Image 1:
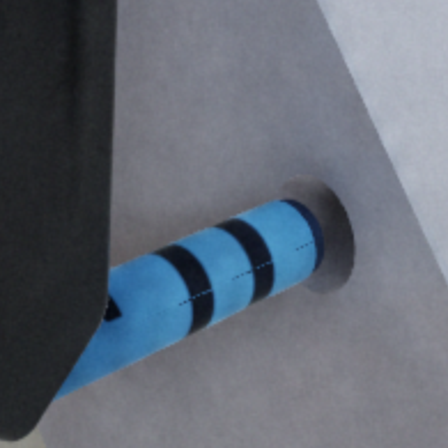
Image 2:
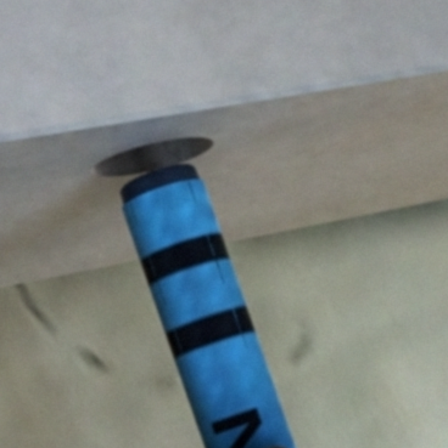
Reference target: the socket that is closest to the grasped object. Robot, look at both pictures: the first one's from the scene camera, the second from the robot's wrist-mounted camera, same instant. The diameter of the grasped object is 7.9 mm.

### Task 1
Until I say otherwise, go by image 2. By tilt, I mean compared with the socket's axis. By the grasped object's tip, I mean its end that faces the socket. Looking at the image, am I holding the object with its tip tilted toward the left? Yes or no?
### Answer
Yes
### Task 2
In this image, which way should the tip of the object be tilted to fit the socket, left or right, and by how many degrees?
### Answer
Right, 5 degrees
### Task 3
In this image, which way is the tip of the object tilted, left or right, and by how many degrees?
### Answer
Left, 5 degrees
